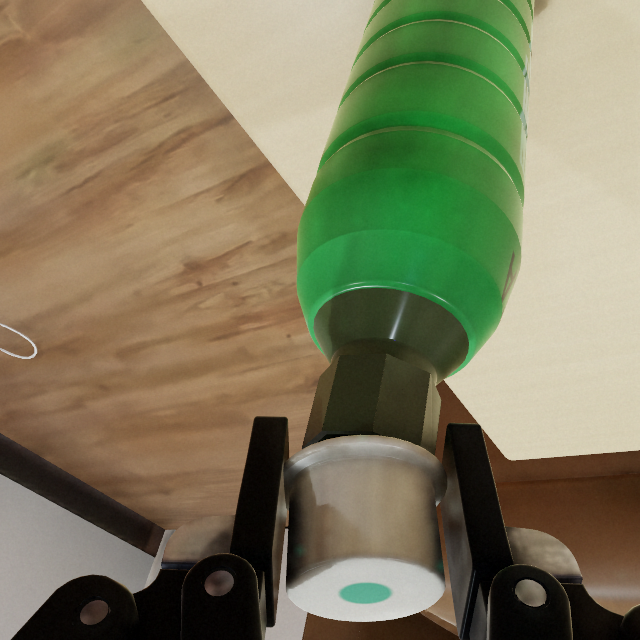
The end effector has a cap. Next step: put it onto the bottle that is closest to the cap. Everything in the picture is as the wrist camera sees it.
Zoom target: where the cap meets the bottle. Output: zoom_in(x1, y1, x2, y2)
zoom_in(250, 310, 540, 600)
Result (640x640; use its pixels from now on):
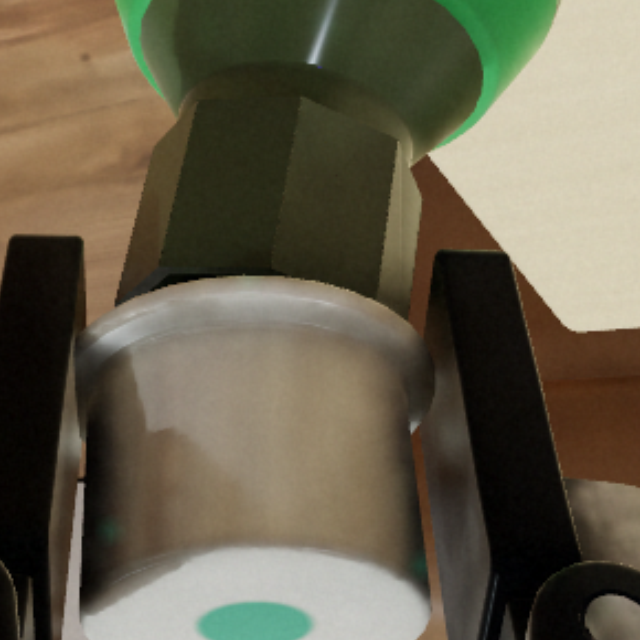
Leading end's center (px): [245, 379]
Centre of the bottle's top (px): [256, 335]
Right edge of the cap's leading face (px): [433, 385]
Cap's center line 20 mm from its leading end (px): [254, 585]
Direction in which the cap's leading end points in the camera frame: [0.00, -0.72, 0.70]
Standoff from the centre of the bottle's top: 6.7 mm
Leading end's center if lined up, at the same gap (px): [244, 396]
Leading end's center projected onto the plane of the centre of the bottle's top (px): [256, 317]
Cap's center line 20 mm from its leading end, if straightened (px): [205, 590]

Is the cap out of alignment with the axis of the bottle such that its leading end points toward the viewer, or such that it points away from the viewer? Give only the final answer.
Away

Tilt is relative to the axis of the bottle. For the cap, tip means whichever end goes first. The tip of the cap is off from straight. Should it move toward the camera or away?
toward

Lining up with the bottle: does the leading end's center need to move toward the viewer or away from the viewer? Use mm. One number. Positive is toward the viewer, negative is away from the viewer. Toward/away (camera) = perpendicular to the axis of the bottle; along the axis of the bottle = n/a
-4.1

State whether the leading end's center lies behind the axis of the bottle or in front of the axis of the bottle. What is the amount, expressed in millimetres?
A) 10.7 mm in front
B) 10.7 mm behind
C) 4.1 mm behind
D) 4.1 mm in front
D

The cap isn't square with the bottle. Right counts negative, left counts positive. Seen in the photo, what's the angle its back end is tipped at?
-12°

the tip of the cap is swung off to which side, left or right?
left
